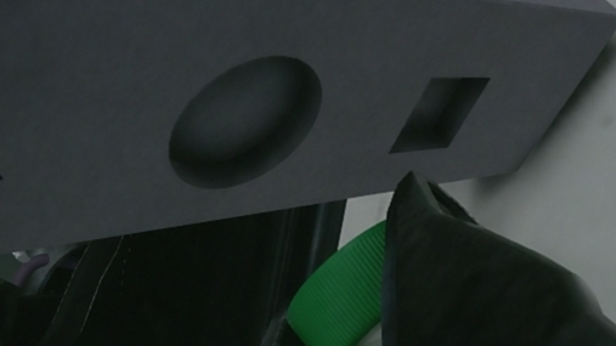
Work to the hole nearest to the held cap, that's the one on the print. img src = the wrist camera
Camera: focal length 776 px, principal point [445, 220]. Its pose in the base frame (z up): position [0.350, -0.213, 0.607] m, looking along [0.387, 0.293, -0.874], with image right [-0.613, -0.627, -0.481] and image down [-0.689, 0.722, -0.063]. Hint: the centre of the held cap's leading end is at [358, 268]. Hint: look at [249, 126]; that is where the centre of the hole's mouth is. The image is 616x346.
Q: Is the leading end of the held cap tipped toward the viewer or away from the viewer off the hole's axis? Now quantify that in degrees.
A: 7 degrees toward
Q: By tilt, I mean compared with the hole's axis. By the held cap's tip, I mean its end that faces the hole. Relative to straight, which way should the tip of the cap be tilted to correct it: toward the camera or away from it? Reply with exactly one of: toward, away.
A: away
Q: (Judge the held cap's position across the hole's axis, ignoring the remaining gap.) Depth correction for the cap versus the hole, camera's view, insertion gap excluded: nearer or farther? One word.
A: farther
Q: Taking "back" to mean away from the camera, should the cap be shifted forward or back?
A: back
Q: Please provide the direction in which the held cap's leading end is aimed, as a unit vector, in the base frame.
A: [0.99, -0.05, 0.12]
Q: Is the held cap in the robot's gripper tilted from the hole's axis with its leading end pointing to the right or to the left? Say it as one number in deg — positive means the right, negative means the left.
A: 0
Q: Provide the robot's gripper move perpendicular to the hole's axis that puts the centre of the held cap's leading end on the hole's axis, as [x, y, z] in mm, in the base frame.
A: [0.0, 1.3, -4.4]
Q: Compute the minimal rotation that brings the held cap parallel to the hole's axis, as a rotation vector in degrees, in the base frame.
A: [0, 7, 3]
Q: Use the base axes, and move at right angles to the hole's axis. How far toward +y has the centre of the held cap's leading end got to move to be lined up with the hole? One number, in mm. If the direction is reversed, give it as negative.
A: +1
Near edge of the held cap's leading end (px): [341, 247]
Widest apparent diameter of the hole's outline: 172 px
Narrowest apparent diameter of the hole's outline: 107 px
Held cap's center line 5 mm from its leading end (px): [376, 290]
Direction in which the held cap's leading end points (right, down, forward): [-0.63, -0.73, 0.27]
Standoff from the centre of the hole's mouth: 41 mm
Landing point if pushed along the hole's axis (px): [237, 117]
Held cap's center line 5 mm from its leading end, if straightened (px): [375, 289]
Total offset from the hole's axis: 5 mm
